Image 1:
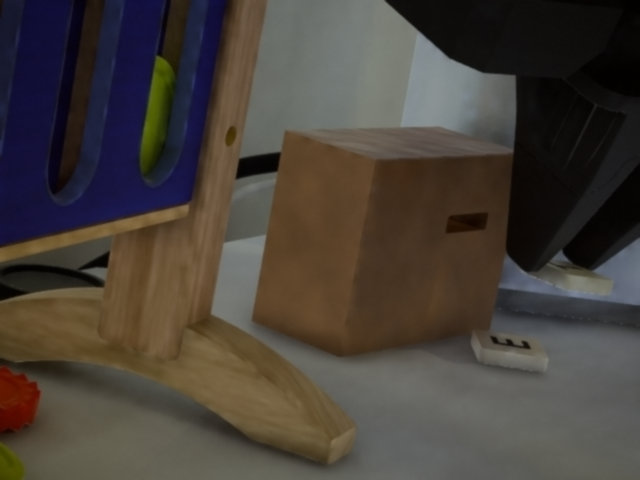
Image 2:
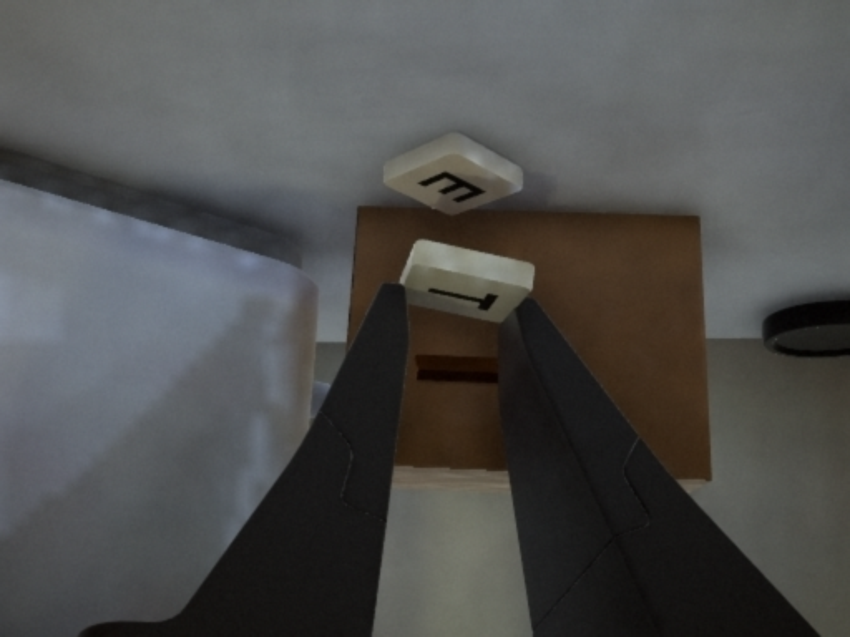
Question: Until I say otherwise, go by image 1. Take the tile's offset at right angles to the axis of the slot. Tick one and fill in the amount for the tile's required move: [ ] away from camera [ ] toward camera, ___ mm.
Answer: Toward camera, 3.5 mm

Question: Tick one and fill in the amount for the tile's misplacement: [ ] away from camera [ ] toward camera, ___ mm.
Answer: Away from camera, 3.5 mm

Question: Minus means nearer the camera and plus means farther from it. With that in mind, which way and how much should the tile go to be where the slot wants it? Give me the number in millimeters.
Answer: -3.5 mm

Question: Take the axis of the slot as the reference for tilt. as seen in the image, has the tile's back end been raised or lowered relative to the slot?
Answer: it's been lowered.

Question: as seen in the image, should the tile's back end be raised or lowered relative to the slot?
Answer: it should be raised.

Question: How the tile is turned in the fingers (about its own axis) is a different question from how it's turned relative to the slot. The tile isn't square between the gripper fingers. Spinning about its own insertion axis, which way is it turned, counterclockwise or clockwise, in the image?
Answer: clockwise

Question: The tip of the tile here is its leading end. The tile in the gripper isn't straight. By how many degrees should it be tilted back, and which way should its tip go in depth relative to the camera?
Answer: 12°, tip toward the camera

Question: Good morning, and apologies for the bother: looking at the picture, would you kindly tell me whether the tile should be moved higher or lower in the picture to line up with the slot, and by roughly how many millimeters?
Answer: Higher, by 4.6 mm

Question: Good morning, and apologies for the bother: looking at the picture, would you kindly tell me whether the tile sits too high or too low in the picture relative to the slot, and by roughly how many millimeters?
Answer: Too low, by 4.6 mm

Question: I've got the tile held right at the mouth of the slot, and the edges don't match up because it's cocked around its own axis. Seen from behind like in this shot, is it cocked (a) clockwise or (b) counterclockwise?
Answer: a

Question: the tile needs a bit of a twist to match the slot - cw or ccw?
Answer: ccw
